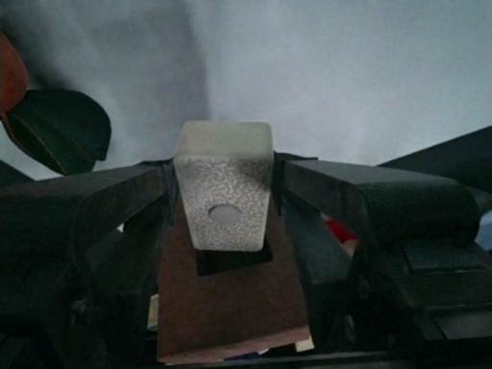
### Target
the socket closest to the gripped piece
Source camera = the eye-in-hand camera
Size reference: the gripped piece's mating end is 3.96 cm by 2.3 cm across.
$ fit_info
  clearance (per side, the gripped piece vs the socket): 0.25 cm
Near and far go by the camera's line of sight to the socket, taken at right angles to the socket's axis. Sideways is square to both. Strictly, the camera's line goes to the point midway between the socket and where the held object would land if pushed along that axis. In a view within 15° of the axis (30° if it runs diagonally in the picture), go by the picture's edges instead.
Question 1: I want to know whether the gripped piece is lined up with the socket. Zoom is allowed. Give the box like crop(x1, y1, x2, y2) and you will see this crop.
crop(120, 90, 380, 350)
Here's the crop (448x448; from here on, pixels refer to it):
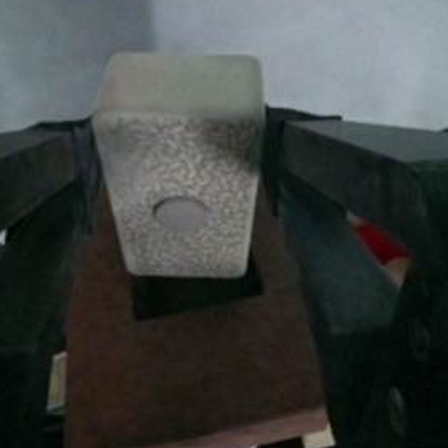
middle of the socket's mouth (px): x=193, y=269
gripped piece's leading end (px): x=188, y=247
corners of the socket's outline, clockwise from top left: x=128, y=247, x=247, y=221, x=265, y=293, x=133, y=322
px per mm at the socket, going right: 2.9
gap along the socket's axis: 5.6 mm
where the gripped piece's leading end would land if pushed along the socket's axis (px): x=191, y=255
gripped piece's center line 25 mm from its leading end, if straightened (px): x=174, y=210
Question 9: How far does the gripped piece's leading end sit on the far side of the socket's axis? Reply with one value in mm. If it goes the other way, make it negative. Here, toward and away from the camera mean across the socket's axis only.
5.5
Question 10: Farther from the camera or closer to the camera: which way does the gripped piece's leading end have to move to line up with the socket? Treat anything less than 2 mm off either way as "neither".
closer
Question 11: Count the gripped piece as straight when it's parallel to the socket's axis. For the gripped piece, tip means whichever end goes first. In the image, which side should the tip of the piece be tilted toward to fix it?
Right
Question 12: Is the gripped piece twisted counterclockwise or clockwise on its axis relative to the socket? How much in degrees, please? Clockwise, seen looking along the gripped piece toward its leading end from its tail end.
12 degrees clockwise
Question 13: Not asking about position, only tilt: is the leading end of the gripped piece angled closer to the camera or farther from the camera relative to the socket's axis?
closer
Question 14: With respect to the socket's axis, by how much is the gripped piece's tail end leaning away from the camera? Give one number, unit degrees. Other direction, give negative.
2
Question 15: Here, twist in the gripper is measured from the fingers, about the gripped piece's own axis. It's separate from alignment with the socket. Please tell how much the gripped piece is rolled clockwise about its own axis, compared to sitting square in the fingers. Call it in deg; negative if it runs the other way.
5
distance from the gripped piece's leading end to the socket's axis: 5.6 mm
